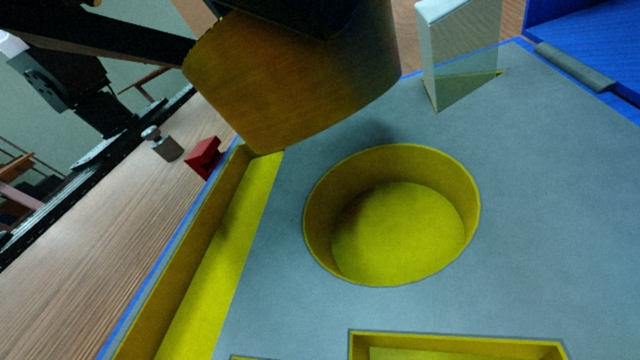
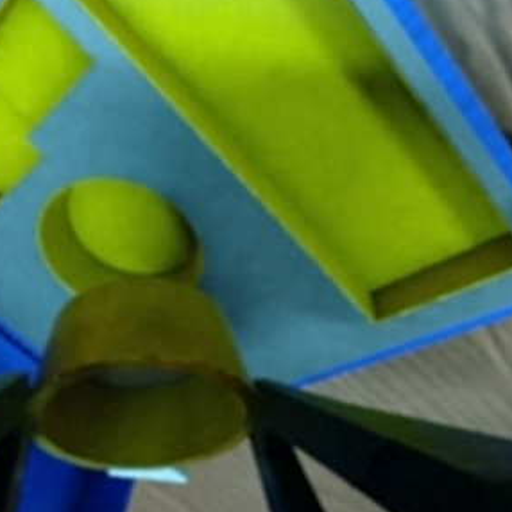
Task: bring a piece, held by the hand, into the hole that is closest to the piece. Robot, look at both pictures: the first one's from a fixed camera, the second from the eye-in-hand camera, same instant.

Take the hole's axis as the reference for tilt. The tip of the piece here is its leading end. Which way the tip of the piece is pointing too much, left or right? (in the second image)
It points too much to the left.
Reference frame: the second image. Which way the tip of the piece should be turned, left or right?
It should be turned to the right.
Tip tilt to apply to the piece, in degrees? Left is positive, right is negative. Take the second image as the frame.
-16°
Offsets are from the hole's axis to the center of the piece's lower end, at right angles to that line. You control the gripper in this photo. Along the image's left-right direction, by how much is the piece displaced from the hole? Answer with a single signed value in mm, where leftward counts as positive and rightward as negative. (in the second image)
-15.8 mm
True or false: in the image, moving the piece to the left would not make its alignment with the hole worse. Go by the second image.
True
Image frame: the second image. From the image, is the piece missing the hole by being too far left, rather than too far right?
No
